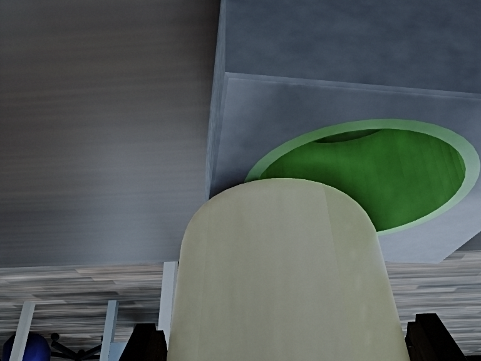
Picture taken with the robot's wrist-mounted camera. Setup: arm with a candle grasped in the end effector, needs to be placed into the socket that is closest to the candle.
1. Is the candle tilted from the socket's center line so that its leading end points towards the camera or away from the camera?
away
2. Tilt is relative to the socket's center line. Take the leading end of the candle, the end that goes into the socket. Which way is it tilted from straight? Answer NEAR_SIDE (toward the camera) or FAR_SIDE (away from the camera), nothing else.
FAR_SIDE
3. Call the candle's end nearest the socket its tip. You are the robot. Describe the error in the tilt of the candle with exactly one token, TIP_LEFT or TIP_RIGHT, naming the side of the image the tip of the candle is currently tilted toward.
TIP_LEFT
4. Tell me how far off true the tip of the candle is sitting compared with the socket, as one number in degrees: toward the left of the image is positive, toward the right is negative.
2°
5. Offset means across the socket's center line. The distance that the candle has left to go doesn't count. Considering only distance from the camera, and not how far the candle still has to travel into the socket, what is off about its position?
It is too far from the camera
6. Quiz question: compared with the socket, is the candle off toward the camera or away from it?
Away from it
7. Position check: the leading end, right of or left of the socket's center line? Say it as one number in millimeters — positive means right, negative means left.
-21.2
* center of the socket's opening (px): [355, 192]
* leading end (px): [277, 241]
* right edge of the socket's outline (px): [463, 181]
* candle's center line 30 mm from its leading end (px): [284, 350]
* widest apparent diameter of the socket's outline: 213 px
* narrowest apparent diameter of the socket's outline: 103 px
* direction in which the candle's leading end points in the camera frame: [0.01, -0.70, 0.72]
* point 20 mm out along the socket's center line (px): [368, 267]
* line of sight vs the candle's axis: 52 degrees
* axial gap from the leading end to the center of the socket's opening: 7.9 mm
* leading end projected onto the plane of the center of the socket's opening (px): [276, 215]
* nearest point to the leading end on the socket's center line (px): [360, 220]
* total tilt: 14 degrees
